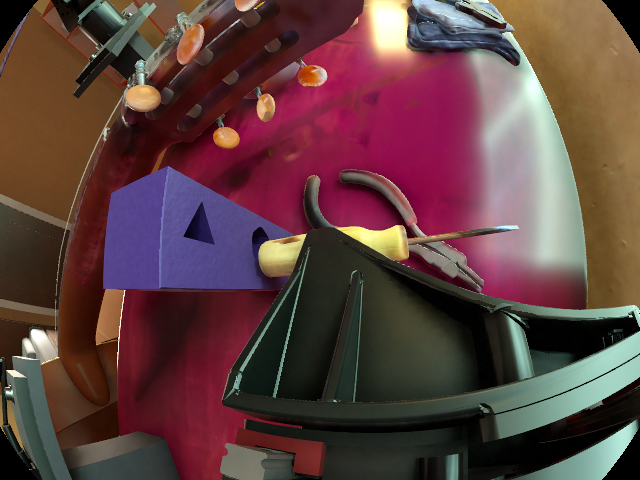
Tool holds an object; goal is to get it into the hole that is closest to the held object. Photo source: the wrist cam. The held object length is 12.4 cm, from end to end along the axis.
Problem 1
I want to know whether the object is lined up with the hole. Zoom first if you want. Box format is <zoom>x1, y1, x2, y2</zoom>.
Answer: <zoom>240, 170, 430, 360</zoom>
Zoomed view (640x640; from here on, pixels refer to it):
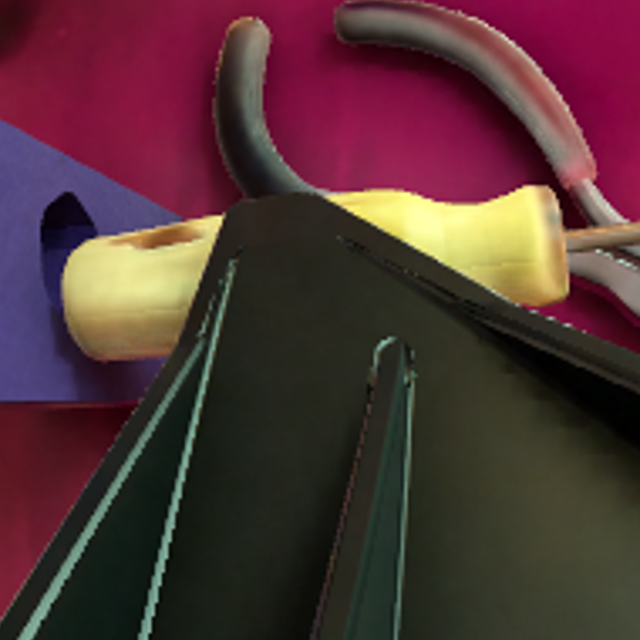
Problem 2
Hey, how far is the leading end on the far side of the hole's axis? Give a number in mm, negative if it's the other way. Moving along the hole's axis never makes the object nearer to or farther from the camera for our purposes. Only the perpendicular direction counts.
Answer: -4.1
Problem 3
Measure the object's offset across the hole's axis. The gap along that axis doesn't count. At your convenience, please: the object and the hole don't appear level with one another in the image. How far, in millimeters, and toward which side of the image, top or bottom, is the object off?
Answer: Toward the bottom, 6.4 mm
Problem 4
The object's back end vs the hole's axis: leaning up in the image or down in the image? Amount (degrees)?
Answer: 0°
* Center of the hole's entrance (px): (73, 259)
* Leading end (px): (86, 301)
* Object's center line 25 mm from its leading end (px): (250, 282)
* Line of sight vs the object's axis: 64°
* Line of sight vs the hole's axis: 63°
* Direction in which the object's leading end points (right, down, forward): [-0.97, 0.13, 0.23]
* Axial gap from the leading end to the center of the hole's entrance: 3.4 mm
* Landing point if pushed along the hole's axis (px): (65, 303)
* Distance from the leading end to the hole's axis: 7.6 mm
